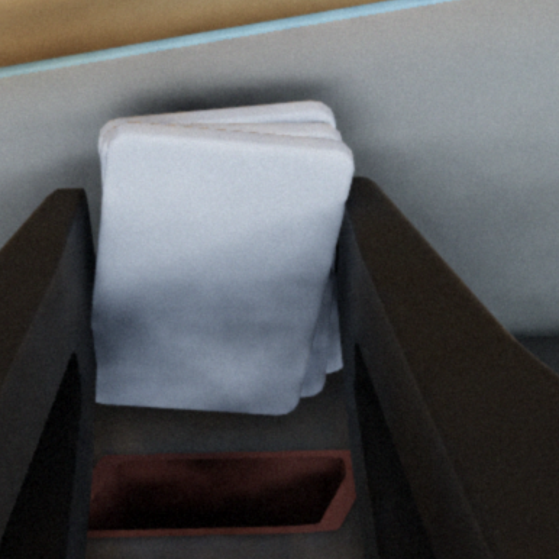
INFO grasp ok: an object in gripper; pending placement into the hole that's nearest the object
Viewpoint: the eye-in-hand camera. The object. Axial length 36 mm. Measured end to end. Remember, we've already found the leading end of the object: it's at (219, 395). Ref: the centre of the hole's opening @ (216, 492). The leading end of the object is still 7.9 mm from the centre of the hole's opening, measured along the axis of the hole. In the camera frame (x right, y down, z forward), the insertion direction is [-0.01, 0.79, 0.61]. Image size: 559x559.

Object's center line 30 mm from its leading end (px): (222, 163)
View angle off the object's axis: 40°
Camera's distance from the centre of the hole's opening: 12.4 cm
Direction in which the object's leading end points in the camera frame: [-0.01, 0.85, 0.52]
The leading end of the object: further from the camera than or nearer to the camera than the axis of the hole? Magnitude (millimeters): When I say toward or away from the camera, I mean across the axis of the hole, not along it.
Further, 5.9 mm
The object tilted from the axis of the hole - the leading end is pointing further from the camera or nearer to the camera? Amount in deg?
Nearer, 6°
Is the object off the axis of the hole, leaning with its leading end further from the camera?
No
